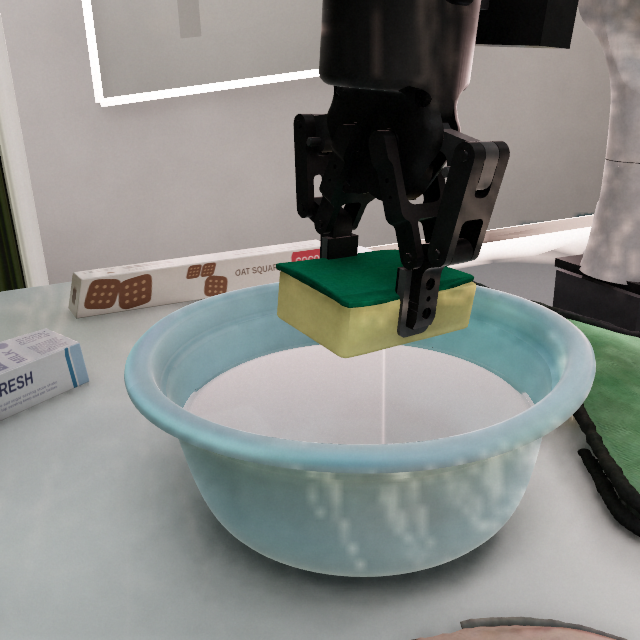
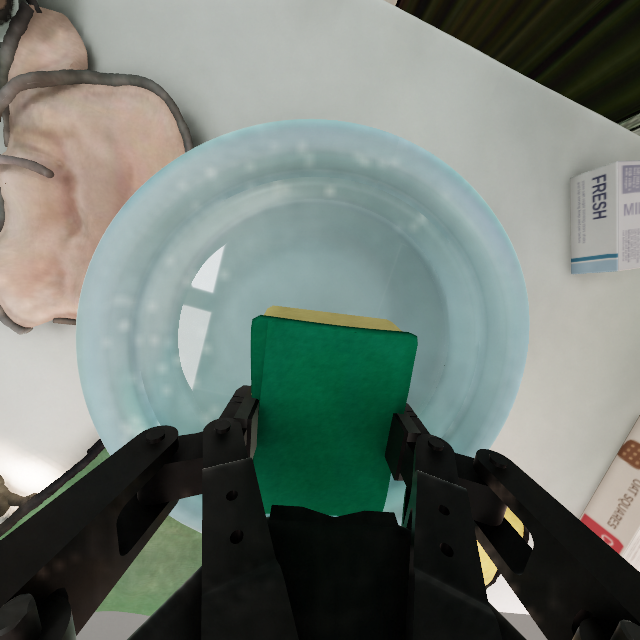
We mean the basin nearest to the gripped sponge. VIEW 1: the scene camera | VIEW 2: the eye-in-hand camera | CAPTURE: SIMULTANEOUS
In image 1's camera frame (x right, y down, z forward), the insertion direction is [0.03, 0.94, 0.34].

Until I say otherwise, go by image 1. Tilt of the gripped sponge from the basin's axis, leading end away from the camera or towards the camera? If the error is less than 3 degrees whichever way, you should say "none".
none

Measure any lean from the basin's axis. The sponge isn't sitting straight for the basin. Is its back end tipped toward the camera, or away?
Toward

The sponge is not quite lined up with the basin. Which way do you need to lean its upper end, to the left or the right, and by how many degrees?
To the left, 7°

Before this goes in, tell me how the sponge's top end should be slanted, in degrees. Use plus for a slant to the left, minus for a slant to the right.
+7°

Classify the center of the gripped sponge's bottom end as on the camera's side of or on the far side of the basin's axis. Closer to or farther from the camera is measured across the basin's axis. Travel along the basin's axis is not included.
far side

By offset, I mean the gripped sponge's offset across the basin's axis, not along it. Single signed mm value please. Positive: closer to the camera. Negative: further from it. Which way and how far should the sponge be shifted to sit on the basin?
6.1
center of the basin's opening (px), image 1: (356, 366)
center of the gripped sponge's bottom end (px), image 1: (371, 322)
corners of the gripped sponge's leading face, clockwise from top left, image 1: (271, 316), (393, 293), (469, 328), (343, 360)
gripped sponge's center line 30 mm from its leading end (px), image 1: (378, 273)
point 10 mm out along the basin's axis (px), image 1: (356, 350)
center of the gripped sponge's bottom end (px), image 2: (321, 394)
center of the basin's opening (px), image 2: (320, 360)
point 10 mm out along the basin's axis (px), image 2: (322, 366)
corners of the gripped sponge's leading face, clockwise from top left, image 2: (266, 304), (395, 316), (367, 468), (259, 460)
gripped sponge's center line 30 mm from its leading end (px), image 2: (322, 432)
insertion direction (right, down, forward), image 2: [-0.11, -0.20, 0.97]
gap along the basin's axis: 25.0 mm
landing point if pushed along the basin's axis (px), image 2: (317, 375)
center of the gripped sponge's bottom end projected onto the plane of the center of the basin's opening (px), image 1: (371, 362)
